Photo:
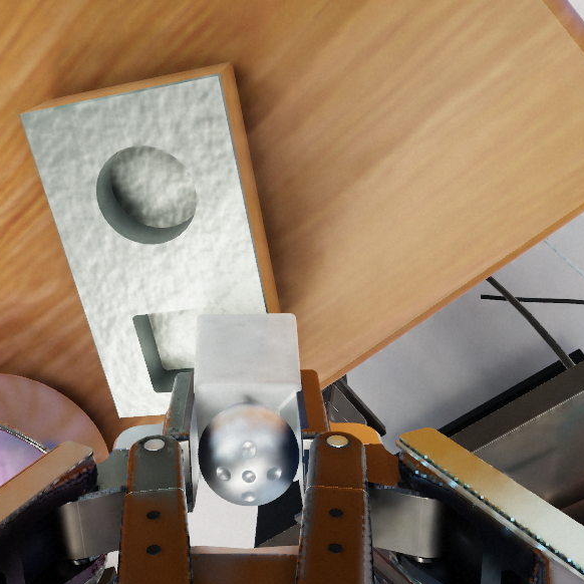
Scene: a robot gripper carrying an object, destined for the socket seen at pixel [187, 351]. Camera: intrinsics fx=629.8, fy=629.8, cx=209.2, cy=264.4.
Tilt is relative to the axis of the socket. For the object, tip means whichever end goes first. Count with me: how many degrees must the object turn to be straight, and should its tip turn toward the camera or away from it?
14.2 degrees, toward the camera.
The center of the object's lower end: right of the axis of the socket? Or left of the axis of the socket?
right
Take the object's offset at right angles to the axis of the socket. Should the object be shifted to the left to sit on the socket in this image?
Yes
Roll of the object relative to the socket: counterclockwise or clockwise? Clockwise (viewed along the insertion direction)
clockwise
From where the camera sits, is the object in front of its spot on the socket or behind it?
in front
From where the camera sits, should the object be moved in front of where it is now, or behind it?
behind
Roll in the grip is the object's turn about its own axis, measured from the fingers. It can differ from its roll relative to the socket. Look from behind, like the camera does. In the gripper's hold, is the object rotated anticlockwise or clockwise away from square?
It's rotated clockwise by 1.5 degrees.
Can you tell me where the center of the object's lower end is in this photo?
[246, 360]
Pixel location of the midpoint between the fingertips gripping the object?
[247, 401]
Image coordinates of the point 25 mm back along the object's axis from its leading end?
[247, 387]
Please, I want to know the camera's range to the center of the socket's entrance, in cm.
24.5 cm
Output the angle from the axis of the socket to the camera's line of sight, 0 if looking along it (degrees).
34.6
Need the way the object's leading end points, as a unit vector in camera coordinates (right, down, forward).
[0.05, -0.21, 0.98]
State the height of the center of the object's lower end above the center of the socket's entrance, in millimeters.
11.1
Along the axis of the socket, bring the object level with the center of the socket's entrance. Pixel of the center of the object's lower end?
[249, 344]
